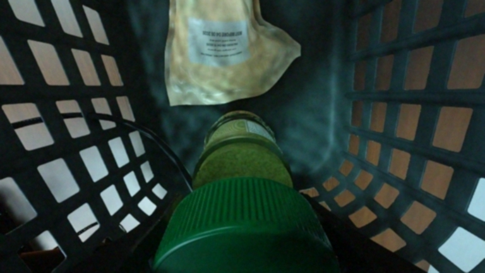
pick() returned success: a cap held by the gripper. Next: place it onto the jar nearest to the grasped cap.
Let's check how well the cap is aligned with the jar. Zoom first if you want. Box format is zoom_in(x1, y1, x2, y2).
zoom_in(110, 23, 360, 273)
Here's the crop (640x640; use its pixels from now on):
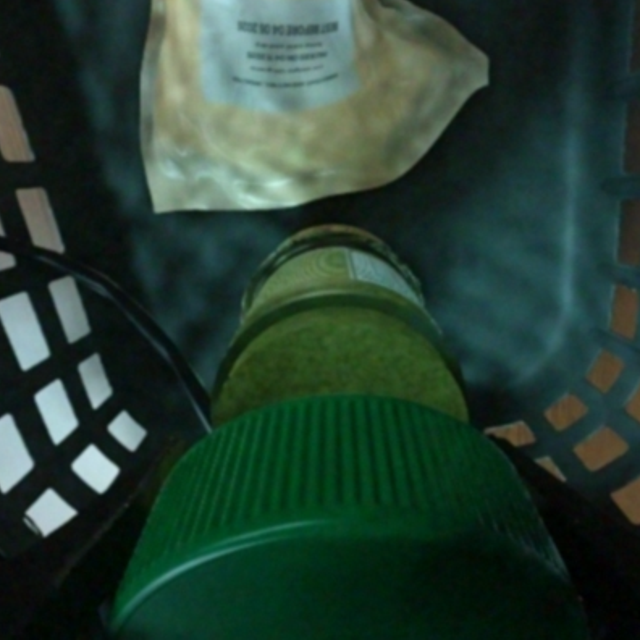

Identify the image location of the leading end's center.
[342, 541]

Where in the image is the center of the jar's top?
[341, 443]

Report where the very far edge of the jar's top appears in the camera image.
[343, 543]

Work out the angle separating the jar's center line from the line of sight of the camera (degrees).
38°

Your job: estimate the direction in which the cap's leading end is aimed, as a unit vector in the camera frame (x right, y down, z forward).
[-0.02, -0.39, 0.92]

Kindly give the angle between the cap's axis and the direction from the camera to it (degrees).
56°

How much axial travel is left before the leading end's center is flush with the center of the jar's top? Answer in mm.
20.7 mm

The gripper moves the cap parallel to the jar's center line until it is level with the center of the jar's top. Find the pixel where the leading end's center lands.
[340, 460]

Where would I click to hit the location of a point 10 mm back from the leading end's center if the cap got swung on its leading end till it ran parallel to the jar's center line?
[344, 598]

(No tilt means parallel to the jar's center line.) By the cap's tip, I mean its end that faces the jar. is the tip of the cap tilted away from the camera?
no

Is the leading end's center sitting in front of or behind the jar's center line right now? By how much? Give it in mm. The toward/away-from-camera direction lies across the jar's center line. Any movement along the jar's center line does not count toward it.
behind, 4.5 mm

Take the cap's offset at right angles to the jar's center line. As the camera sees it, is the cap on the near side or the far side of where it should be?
the far side

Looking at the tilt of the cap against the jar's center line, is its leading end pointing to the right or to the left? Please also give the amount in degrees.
0°
